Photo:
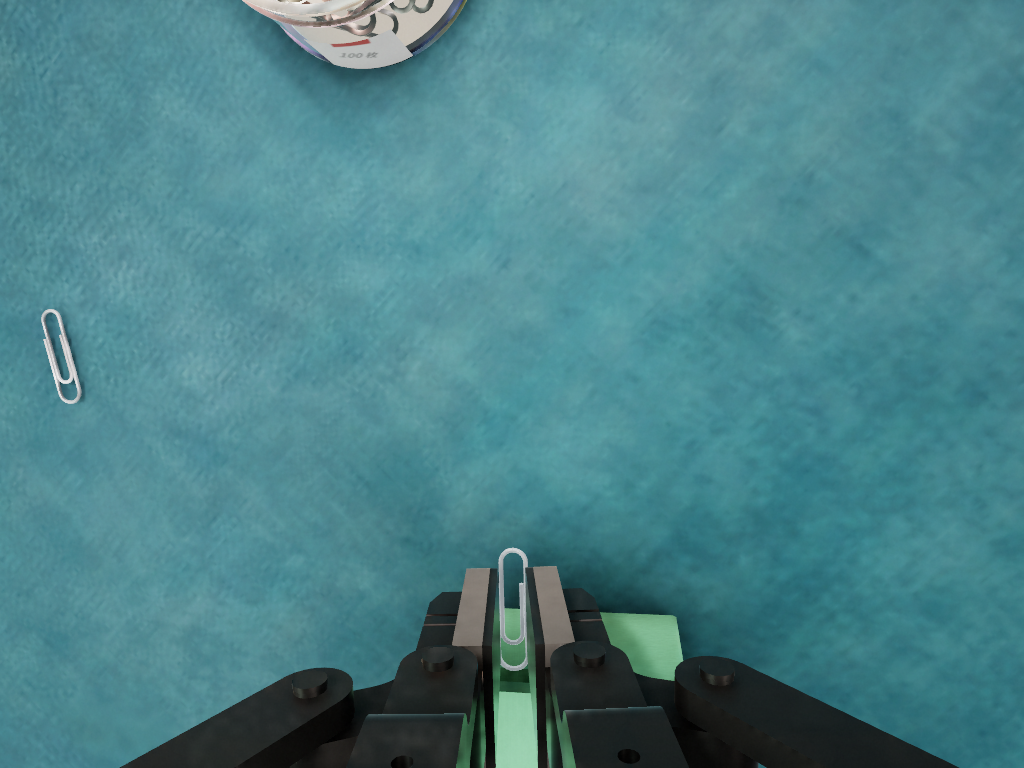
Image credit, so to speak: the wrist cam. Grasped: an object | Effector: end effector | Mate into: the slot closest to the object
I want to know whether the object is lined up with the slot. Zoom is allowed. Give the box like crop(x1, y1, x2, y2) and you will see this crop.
crop(400, 520, 590, 710)
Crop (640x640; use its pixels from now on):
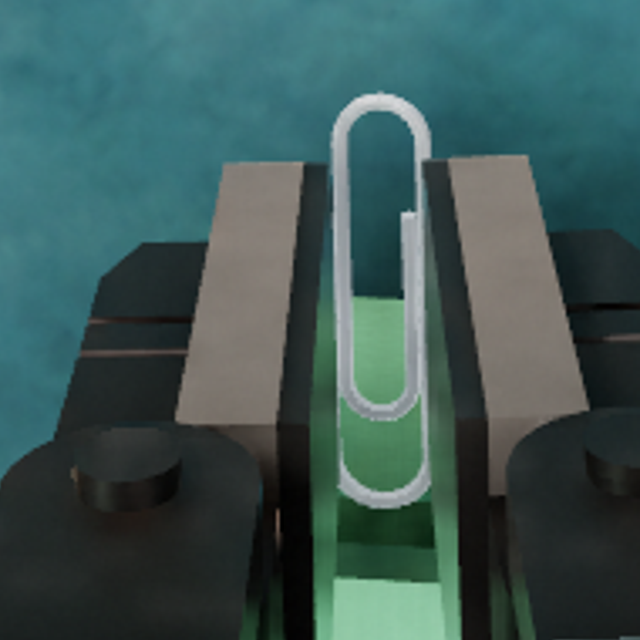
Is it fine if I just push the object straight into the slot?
Not yet. Roll the object 2° clockwise, as seen from its tail end. Then slide it straight in.
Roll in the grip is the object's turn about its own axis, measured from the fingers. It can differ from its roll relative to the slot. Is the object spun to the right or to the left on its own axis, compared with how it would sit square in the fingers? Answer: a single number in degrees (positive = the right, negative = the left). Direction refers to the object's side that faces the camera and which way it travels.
-8
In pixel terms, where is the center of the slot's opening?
(386, 521)
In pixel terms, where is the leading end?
(383, 507)
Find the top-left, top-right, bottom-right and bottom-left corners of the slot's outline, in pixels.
(303, 494), (484, 504), (473, 550), (286, 539)
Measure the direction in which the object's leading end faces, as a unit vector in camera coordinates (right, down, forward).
[0.03, 0.99, 0.11]
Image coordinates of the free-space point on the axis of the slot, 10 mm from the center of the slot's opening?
(382, 375)
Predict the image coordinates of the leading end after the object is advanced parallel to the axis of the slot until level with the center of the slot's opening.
(383, 520)
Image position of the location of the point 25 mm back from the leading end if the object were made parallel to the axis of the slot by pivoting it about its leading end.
(372, 136)
